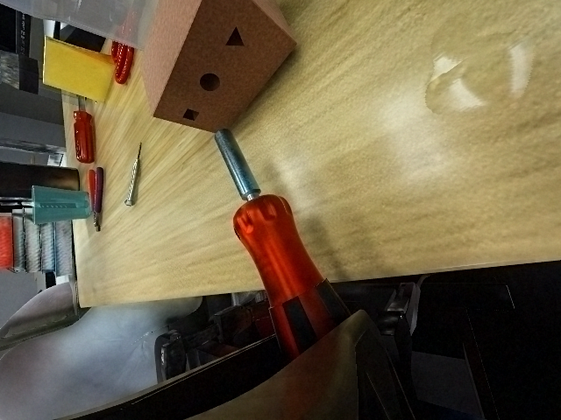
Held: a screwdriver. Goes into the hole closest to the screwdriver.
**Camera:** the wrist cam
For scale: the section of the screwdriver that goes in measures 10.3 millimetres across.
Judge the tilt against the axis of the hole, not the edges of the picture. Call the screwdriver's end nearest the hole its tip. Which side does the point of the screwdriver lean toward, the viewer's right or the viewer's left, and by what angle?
The viewer's left, 5.7°
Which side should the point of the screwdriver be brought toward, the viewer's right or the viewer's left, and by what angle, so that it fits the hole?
The viewer's right, 5.7°
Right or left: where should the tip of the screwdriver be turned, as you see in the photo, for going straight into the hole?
right
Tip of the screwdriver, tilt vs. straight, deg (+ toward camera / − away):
-5.2°
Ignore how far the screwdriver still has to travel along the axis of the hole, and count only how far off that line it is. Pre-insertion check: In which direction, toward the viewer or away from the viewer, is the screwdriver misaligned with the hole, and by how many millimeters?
Away from the viewer, 3.2 mm
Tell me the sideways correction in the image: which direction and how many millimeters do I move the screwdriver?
Right, 2.4 mm
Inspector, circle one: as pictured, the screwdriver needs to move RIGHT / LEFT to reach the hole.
Right
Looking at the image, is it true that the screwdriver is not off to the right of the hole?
Yes
